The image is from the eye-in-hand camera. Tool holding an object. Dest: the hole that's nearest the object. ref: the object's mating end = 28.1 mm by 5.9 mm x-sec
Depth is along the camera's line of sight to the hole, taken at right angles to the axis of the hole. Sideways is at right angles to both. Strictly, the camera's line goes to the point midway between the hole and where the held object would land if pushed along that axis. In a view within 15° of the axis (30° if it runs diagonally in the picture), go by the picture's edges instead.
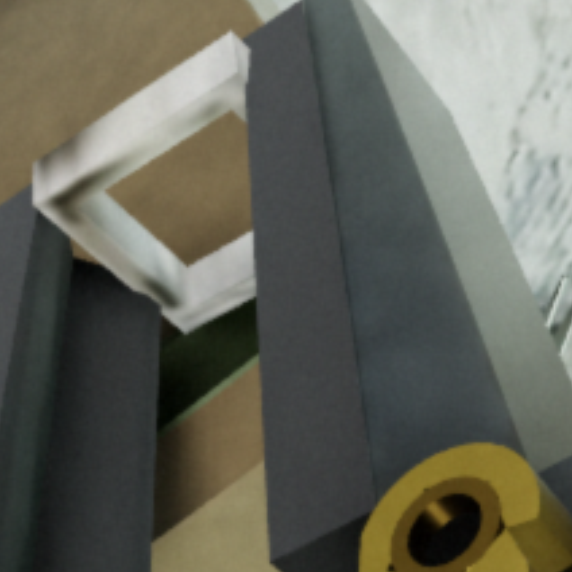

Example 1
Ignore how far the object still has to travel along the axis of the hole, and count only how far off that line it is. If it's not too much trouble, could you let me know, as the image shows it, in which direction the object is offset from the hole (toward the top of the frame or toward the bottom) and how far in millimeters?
Toward the top of the frame, 14 mm
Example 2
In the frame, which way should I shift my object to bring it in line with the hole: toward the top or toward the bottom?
bottom
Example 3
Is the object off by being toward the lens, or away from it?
Toward the lens, 1 mm.
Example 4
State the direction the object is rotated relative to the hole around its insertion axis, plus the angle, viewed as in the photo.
clockwise, 15.2°
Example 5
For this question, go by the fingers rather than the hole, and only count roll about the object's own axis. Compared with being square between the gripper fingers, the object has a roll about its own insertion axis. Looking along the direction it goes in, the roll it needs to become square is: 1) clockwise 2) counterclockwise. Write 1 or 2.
2
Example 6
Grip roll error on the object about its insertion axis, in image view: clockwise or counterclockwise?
clockwise
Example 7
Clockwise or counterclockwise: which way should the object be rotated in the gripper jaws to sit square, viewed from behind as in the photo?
Counterclockwise
